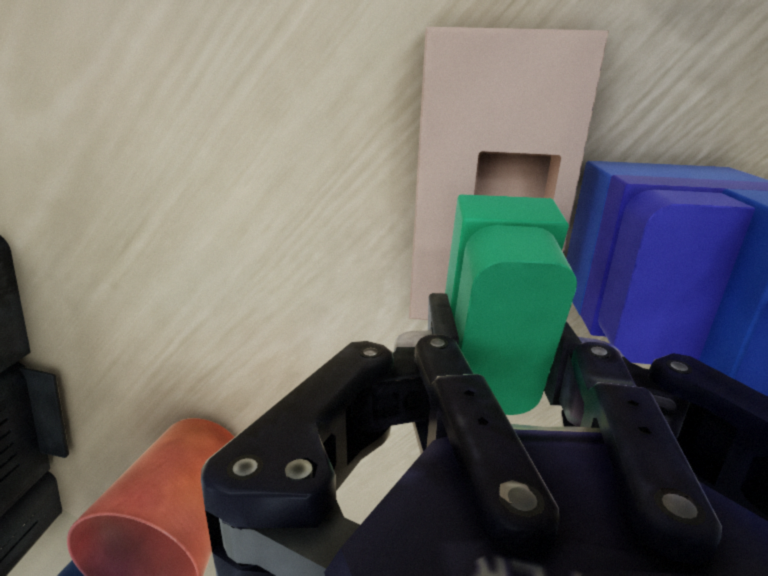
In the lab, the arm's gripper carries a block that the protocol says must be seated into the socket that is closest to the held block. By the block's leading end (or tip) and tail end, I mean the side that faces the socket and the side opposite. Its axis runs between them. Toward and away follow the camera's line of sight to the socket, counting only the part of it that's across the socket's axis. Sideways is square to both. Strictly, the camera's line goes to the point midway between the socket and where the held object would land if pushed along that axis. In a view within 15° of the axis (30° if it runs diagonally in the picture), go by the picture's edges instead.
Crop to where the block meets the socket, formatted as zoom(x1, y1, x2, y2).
zoom(330, 130, 700, 500)
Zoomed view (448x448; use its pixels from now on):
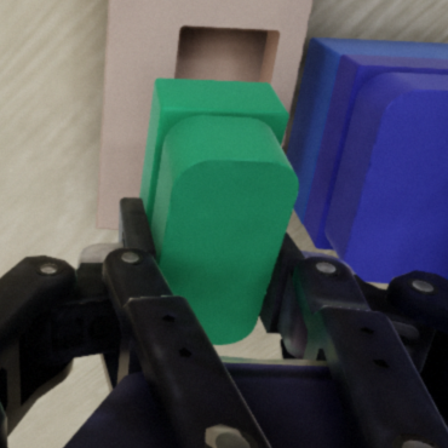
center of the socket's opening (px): (216, 119)
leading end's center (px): (194, 177)
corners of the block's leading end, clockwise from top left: (154, 77), (271, 82), (227, 258), (131, 253)
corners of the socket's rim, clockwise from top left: (179, 25), (280, 30), (248, 204), (160, 197)
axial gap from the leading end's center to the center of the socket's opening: 40.1 mm
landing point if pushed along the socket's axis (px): (185, 134)
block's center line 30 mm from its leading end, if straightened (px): (203, 223)

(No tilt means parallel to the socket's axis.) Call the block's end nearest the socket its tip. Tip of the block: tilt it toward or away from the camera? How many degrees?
Away, 11°

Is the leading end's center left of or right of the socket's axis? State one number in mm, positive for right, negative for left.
-11.6

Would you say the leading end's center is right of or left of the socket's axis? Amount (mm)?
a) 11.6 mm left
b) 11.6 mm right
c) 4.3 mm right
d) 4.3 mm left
a

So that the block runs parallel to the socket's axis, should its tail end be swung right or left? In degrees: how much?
left, 1°

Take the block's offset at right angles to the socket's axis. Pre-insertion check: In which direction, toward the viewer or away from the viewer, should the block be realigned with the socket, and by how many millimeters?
Toward the viewer, 1.9 mm

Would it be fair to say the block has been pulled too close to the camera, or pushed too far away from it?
pushed

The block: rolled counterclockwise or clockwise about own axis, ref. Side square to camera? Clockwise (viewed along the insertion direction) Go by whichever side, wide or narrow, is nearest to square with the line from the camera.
clockwise

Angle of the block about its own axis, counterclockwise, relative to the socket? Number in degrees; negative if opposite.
-1

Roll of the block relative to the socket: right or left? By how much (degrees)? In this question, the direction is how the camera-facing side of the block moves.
right, 1°
